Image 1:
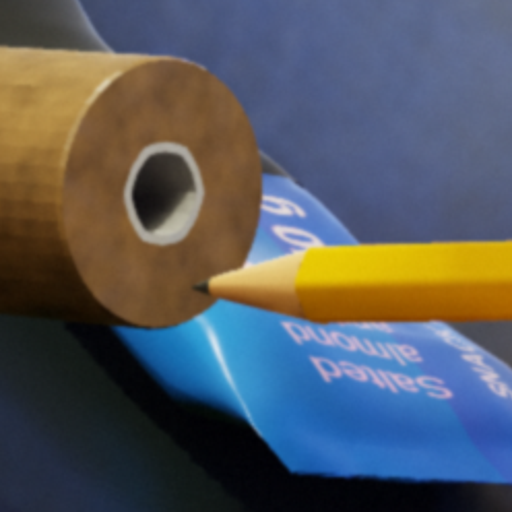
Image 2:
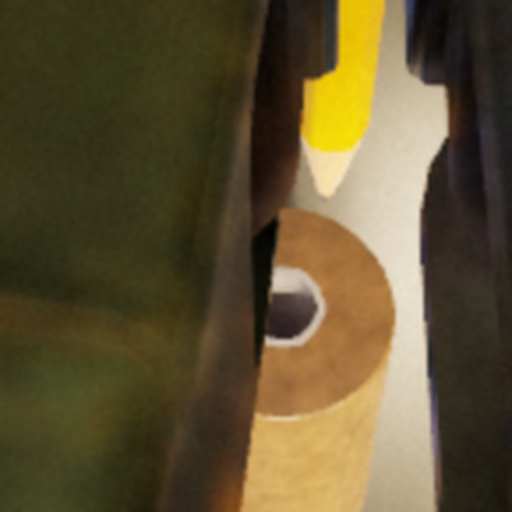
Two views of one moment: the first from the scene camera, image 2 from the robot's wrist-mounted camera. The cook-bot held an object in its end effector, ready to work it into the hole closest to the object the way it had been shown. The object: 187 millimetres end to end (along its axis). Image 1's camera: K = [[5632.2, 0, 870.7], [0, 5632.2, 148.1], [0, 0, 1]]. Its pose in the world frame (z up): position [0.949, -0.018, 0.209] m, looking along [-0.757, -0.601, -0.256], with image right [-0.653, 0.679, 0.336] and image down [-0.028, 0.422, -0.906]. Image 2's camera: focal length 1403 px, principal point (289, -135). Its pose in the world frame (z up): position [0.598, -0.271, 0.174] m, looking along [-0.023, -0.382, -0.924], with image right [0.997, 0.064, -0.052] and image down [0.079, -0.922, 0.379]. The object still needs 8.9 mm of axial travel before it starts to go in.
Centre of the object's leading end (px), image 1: (193, 287)
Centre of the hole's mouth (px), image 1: (164, 193)
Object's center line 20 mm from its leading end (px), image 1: (348, 284)
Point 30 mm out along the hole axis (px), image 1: (392, 212)
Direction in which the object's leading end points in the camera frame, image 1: [-0.76, 0.03, 0.64]
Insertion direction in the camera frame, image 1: [-0.76, -0.05, 0.65]
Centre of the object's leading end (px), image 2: (324, 200)
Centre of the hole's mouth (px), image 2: (281, 306)
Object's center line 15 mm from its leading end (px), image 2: (330, 130)
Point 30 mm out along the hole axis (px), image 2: (290, 151)
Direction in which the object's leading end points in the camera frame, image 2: [-0.02, 0.65, 0.76]
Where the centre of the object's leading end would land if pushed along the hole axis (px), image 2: (320, 242)
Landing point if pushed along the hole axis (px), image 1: (127, 281)
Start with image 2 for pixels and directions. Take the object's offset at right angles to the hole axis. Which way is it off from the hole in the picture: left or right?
Right
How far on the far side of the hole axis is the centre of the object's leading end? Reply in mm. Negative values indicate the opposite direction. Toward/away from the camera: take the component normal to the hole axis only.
8.2
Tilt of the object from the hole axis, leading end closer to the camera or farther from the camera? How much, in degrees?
4.7° farther
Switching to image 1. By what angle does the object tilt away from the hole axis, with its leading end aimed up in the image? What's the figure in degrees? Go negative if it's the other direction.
-4.7
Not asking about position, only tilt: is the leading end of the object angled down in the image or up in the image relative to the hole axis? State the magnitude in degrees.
4.7° down
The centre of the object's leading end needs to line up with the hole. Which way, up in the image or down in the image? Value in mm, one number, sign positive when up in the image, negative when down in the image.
8.4
